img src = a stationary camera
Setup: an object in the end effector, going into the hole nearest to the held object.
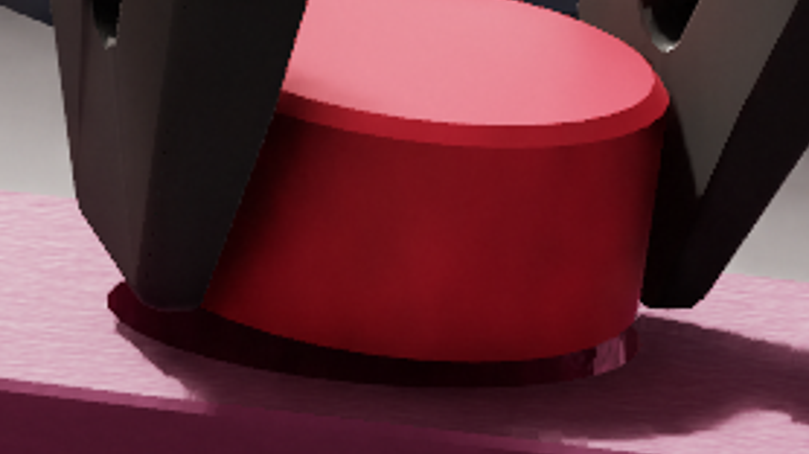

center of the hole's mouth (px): (374,319)
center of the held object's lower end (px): (388,273)
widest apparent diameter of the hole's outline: 537 px
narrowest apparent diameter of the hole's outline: 125 px
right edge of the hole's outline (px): (642,342)
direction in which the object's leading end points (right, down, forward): [-0.13, 0.93, 0.34]
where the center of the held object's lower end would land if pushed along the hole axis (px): (383,326)
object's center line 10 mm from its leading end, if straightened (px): (402,108)

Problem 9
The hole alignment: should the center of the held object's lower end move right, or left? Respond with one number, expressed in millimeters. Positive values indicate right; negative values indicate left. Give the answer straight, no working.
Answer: -0.6

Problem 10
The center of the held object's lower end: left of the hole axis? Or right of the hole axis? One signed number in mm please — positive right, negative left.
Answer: 0.6

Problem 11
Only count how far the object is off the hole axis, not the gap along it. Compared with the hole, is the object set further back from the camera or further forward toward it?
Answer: Further forward

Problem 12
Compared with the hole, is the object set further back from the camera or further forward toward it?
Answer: Further forward

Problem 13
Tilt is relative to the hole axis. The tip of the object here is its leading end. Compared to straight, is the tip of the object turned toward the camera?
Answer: No

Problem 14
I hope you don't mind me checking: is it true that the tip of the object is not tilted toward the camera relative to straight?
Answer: Yes

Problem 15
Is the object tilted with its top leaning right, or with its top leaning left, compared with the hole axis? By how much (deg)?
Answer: right, 3 degrees

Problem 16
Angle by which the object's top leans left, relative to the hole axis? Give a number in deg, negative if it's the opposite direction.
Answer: -3
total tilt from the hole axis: 6 degrees
